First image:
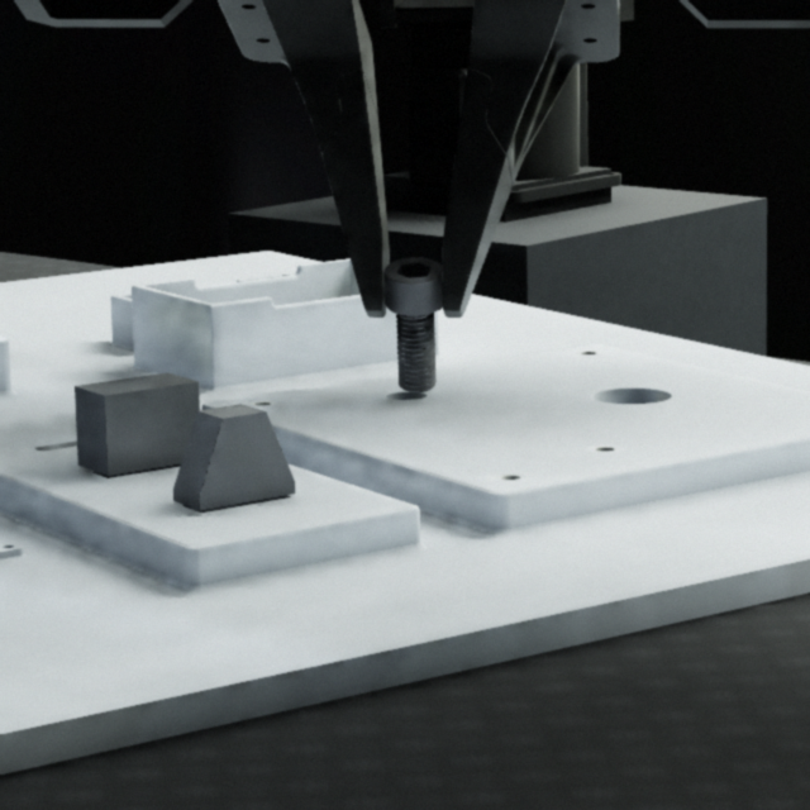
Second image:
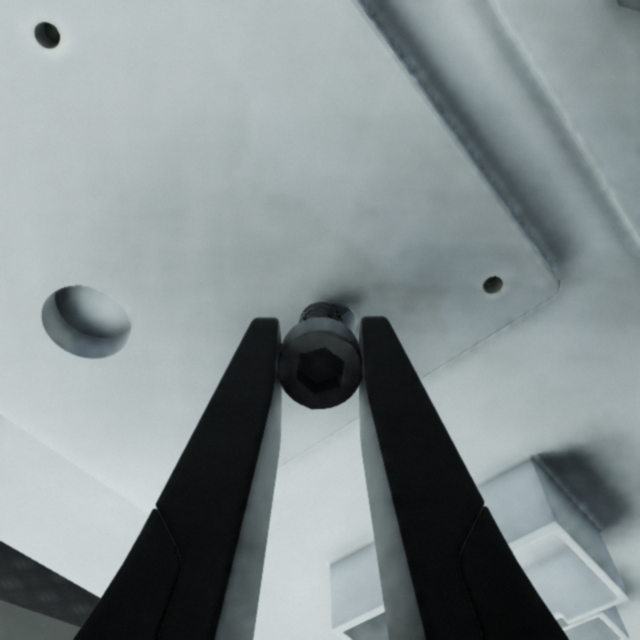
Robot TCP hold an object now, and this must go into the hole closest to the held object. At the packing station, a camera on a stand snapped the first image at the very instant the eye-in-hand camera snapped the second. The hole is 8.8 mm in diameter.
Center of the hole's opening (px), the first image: [406, 395]
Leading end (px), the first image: [417, 384]
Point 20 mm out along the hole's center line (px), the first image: [404, 305]
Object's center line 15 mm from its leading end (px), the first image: [415, 323]
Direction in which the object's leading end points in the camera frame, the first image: [0.03, 0.87, 0.49]
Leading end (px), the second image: [320, 321]
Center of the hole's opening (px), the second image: [334, 323]
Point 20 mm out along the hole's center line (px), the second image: [338, 386]
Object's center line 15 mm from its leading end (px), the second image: [320, 345]
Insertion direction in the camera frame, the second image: [-0.01, -0.54, 0.84]
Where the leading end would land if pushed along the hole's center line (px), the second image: [320, 313]
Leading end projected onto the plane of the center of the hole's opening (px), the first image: [417, 397]

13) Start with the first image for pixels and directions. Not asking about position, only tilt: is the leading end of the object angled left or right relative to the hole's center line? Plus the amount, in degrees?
1° right

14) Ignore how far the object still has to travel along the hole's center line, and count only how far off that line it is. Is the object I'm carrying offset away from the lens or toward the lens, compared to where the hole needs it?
It's offset toward the lens.

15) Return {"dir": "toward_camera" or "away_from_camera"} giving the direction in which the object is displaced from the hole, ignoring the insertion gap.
{"dir": "toward_camera"}

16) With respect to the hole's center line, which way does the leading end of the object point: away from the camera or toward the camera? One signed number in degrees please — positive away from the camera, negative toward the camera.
18

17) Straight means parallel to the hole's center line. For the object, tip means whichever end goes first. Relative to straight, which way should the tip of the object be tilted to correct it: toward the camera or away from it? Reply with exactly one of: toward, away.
toward
